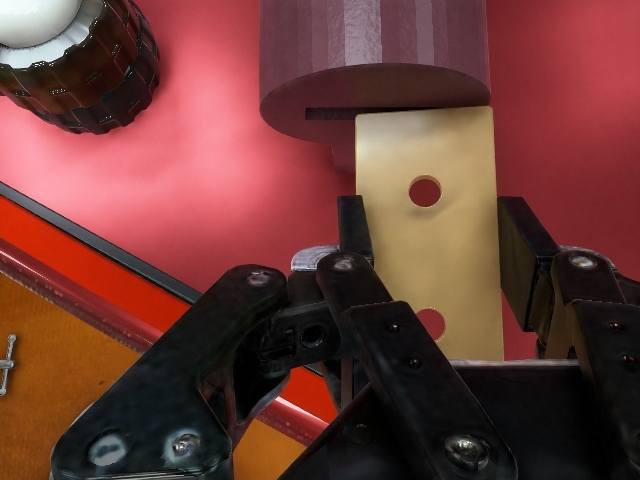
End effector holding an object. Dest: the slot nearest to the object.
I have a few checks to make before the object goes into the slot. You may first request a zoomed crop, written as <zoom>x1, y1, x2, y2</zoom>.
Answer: <zoom>240, 0, 620, 380</zoom>
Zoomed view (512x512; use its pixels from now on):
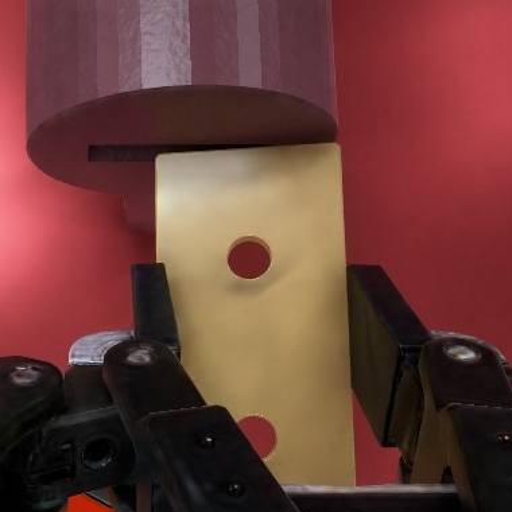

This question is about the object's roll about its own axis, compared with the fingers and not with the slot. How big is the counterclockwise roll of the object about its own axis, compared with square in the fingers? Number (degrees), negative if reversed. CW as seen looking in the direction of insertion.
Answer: +9.8

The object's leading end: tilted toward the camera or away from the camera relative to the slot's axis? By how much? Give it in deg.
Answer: 0.4° away

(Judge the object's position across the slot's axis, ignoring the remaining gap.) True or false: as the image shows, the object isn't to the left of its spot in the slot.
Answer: True

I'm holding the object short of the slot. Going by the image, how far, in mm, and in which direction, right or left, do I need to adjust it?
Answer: 14.7 mm, left

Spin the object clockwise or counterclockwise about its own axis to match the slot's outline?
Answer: clockwise

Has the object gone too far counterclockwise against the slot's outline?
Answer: Yes
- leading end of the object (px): (245, 154)
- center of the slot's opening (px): (179, 153)
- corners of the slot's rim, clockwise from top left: (88, 144), (276, 144), (264, 161), (87, 162)
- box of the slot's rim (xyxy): [87, 144, 276, 162]
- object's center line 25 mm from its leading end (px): (248, 264)
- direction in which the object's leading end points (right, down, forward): [0.00, -0.99, 0.13]
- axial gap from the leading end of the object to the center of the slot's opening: 1.6 mm
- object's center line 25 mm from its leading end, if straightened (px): (250, 264)
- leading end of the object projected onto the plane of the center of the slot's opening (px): (245, 148)
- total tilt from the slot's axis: 0.9°
